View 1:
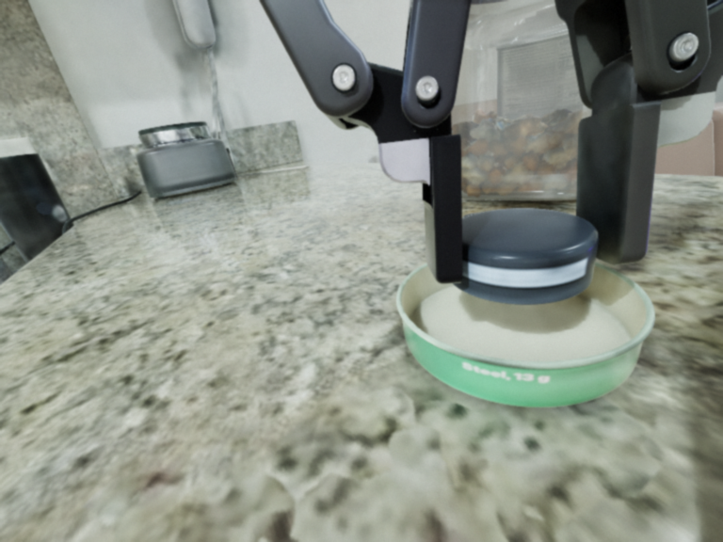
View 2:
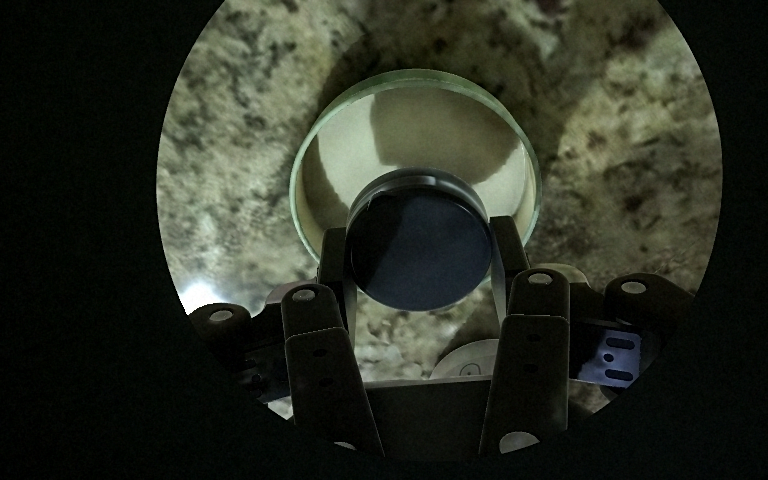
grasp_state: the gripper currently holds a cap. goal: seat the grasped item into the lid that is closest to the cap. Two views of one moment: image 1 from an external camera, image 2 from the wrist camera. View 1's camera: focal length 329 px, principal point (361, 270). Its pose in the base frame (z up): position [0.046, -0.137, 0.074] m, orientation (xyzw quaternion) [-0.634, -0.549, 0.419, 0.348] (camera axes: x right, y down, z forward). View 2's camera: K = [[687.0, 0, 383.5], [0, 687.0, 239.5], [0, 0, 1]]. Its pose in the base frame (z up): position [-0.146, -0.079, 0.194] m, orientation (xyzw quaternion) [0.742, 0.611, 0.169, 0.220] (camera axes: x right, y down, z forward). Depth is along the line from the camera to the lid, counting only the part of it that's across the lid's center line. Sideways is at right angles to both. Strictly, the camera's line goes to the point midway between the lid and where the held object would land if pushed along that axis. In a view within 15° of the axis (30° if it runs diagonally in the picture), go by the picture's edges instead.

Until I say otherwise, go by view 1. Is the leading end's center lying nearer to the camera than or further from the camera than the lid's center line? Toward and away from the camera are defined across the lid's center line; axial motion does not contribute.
nearer

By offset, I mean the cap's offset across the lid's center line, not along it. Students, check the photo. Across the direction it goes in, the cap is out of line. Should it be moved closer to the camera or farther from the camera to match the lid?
Farther

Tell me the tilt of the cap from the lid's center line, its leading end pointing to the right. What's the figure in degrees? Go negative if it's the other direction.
-1

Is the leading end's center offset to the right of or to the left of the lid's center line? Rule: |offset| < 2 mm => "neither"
neither

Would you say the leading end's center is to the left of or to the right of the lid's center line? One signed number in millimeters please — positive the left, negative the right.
-1

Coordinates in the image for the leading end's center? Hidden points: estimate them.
(513, 270)

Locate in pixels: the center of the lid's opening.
(507, 288)

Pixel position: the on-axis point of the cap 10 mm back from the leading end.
(515, 240)

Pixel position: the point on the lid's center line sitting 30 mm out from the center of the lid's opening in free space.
(511, 198)

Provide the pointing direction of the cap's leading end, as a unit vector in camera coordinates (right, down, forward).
[0.15, 0.89, 0.43]

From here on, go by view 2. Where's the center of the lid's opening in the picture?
(414, 202)

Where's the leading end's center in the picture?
(416, 228)

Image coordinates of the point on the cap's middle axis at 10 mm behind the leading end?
(418, 248)

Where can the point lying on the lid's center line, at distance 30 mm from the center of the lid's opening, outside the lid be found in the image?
(417, 259)

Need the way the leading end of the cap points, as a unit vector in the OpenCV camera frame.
[0.01, -0.55, 0.83]

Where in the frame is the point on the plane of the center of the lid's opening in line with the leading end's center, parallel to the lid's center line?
(416, 213)

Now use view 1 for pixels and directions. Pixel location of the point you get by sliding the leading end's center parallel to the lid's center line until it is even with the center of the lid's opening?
(512, 294)
